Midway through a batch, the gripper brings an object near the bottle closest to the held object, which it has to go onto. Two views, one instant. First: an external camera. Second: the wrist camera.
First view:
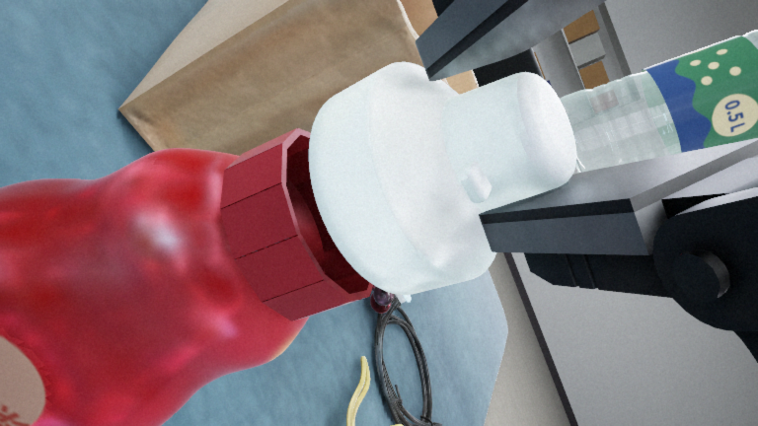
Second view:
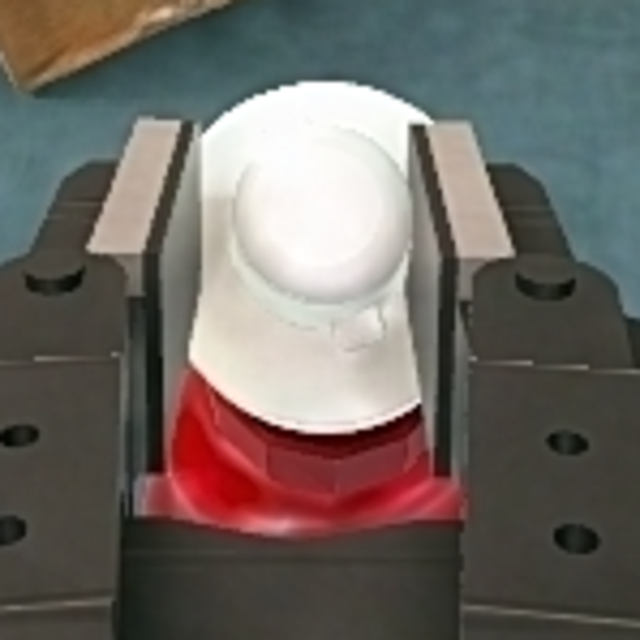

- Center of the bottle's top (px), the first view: (334, 212)
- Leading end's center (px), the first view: (384, 191)
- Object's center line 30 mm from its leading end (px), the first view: (522, 136)
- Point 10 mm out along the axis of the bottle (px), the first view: (379, 195)
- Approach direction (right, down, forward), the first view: [-0.88, 0.34, 0.33]
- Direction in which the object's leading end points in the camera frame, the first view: [-0.76, 0.28, 0.58]
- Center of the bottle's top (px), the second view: (329, 326)
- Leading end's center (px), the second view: (326, 265)
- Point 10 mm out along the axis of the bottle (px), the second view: (328, 294)
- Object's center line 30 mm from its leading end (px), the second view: (322, 218)
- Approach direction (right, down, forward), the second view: [0.03, 0.63, 0.78]
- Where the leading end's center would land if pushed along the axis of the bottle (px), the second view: (326, 299)
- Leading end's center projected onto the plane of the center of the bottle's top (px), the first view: (341, 208)
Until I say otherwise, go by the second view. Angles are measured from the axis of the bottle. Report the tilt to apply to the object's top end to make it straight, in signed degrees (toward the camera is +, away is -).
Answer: -16°
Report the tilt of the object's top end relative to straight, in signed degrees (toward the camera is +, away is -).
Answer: +16°
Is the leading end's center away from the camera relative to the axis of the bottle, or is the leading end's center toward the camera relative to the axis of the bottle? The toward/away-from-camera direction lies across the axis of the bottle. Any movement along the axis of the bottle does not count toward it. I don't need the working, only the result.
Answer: Away
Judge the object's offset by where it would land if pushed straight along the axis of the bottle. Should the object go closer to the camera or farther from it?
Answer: Closer
